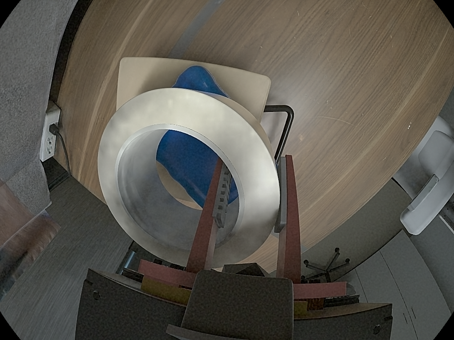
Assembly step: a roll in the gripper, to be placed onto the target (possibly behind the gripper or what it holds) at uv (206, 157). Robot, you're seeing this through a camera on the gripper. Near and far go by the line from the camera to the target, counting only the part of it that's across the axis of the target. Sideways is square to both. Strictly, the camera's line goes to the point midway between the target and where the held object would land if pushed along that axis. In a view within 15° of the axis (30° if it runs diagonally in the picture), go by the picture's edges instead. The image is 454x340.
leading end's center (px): (198, 169)
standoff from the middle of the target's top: 14.3 mm
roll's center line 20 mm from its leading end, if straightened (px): (192, 183)
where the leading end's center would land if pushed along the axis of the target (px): (202, 162)
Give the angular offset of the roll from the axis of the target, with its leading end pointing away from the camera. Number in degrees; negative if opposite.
3
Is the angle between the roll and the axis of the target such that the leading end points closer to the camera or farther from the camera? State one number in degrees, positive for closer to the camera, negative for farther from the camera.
-3
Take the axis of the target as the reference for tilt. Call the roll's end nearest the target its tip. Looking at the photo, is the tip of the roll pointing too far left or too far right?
It's pointing too far right.
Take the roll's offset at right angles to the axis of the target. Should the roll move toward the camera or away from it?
toward
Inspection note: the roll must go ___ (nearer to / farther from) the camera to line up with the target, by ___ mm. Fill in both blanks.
Nearer to, 5.4 mm
